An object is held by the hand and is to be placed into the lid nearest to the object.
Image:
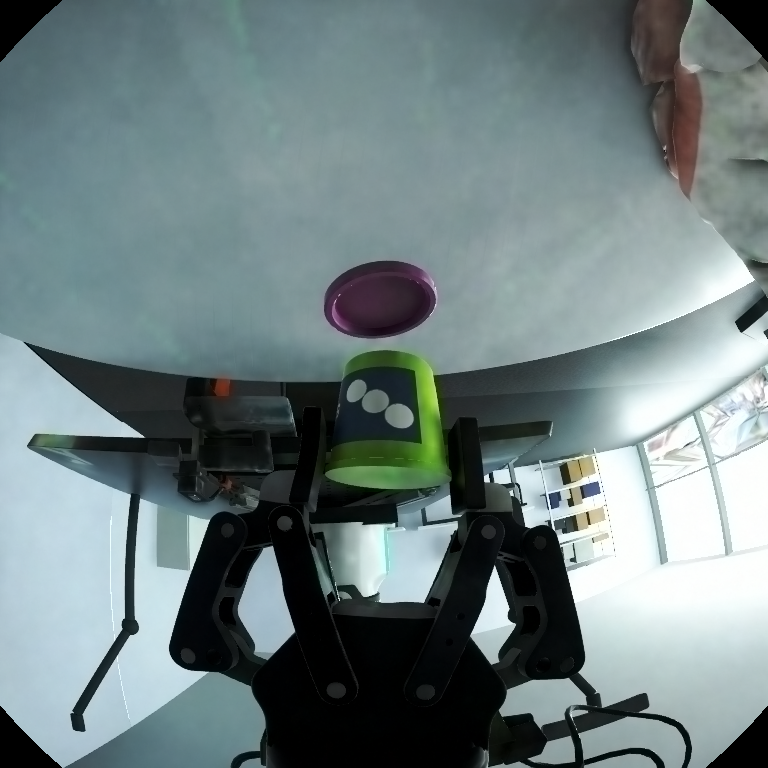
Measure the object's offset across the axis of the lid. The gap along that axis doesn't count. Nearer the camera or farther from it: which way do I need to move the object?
Nearer the camera.
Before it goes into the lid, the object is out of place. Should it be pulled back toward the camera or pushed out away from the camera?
Pulled back
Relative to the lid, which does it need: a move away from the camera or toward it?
toward
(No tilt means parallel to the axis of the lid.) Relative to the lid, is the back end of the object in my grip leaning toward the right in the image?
No
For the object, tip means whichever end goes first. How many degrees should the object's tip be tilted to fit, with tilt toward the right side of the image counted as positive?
-8°
